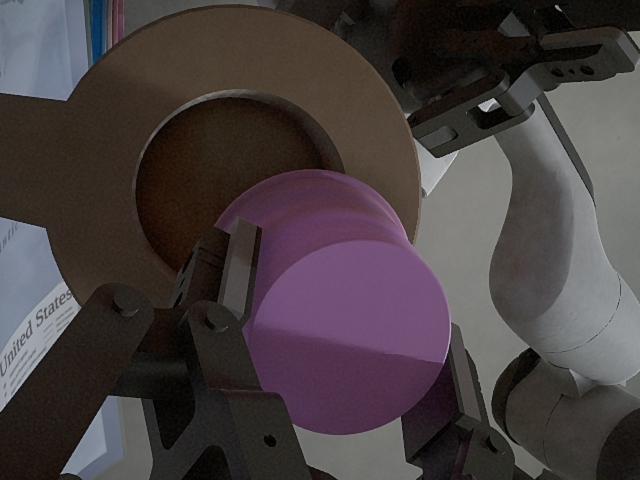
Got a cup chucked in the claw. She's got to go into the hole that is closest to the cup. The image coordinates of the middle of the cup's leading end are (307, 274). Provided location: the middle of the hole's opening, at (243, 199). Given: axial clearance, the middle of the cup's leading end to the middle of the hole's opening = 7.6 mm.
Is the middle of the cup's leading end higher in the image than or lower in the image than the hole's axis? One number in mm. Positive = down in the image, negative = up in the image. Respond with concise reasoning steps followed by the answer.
Leading end at (307, 274), hole at (243, 199)
Gap along the axis ≈ 7.6 mm
Pushed straight in, it lands at (302, 271)
Its miss has a component of 73.1 px down in the image
Scale that way ≈ 3.09 px/mm
Offset = 73.1 / 3.09 = 23.7 mm
=> 23.7

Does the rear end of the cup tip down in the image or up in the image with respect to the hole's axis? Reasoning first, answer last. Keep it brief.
Leading end at (307, 274)
50 mm back along its center line: (348, 334)
If it were straight, that would be at (347, 307)
The difference has a component of 27.6 px down in the image
At about 3.95 px/mm, that's 27.6 / 3.95 = 7.0 mm
Its rear end leans asin(7.0 / 50) = 8° that way, so its leading end points up in the image
=> down

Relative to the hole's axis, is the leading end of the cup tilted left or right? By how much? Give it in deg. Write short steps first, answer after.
Leading end at (307, 274)
50 mm back along its center line: (348, 334)
If it were straight, that would be at (347, 307)
The difference has a component of 2.2 px right
At about 3.91 px/mm, that's 2.2 / 3.91 = 0.6 mm
Its rear end leans asin(0.6 / 50) = 1° that way, so its leading end points left
=> left, 1°

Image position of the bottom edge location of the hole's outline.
(244, 305)

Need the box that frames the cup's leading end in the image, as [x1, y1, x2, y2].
[199, 168, 408, 373]

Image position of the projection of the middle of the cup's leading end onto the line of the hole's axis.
(246, 200)
